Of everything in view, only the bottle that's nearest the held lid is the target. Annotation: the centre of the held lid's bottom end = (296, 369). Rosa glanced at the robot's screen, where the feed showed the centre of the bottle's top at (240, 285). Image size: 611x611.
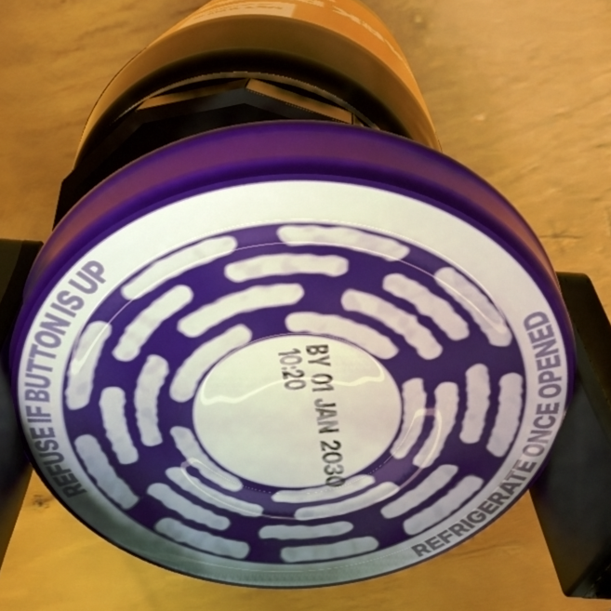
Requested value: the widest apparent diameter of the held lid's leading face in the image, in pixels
544
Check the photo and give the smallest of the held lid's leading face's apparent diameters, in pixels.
420
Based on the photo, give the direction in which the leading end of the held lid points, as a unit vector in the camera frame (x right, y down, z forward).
[-0.06, -0.57, 0.82]
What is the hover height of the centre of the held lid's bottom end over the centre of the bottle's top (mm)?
23.6
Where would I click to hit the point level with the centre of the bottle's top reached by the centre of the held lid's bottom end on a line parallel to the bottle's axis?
(305, 288)
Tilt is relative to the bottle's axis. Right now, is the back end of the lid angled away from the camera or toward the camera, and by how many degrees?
Away from the camera, 8 degrees
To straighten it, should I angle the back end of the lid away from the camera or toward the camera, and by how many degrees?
Toward the camera, 8 degrees
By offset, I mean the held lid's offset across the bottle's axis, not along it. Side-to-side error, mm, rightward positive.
9.7 mm
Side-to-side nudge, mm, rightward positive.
-9.7 mm
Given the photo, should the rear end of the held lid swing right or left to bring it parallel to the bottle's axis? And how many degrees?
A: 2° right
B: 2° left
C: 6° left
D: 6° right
C
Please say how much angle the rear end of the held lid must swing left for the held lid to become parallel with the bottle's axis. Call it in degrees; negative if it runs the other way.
6
